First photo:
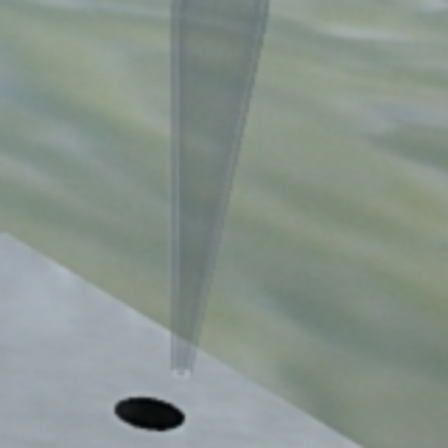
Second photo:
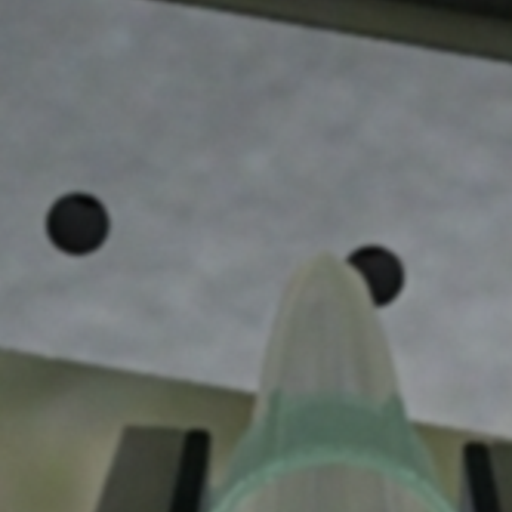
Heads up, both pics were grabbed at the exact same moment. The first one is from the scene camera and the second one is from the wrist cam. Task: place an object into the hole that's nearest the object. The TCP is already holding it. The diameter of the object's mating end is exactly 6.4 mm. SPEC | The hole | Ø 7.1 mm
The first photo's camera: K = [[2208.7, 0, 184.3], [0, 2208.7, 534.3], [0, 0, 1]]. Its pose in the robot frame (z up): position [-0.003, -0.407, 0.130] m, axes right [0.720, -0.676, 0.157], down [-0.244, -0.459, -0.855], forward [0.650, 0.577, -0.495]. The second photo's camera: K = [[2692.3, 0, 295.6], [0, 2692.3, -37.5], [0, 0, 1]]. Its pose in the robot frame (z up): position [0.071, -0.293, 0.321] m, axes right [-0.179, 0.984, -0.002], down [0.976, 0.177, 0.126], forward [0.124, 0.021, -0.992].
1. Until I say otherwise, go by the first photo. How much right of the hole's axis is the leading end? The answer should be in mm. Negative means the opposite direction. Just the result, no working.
2.4
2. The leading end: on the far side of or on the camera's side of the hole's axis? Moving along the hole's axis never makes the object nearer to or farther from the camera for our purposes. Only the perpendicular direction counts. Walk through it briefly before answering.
The first photo: leading end at (181, 373), hole at (149, 413)
The second photo: leading end at (325, 258), hole at (372, 276)
Let g be the gap along the axis, d the offset away from the first photo's camera, and s the offset to the right in the first photo
s ≈ 2.4 mm
In the first photo it looks 4.3 mm out along the axis: 0.89 g + 0.45 d = 4.3
In the second photo it looks -2.4 mm out along the axis: 0.24 g + 0.87 d + 0.43 s = -2.4
Solving: g = 7.9 mm, d = -6.1 mm
Answer: camera's side
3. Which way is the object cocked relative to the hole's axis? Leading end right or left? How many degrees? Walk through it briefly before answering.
Leading end at (181, 373)
30 mm back along its center line: (211, 83)
If it were straight, that would be at (233, 73)
The difference has a component of 20.3 px left
At about 11.33 px/mm, that's 20.3 / 11.33 = 1.8 mm
Its rear end leans asin(1.8 / 30) = 3° that way, so its leading end points right
Answer: right, 3°
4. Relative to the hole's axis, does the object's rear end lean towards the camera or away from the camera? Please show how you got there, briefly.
If it were straight, the object would be seen about 64° from end-on
It's seen about 58° from end-on
Its rear end leans 64 - 58 = 6° towards the camera, so its leading end points away from the camera
Answer: towards
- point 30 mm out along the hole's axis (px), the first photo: (197, 129)
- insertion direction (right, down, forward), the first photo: [-0.16, 0.85, 0.49]
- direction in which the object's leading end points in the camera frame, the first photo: [-0.09, 0.81, 0.58]
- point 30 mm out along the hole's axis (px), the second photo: (380, 349)
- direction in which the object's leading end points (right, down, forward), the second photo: [0.01, 0.00, 1.00]
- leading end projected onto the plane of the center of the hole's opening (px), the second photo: (324, 242)
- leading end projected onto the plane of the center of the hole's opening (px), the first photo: (168, 445)
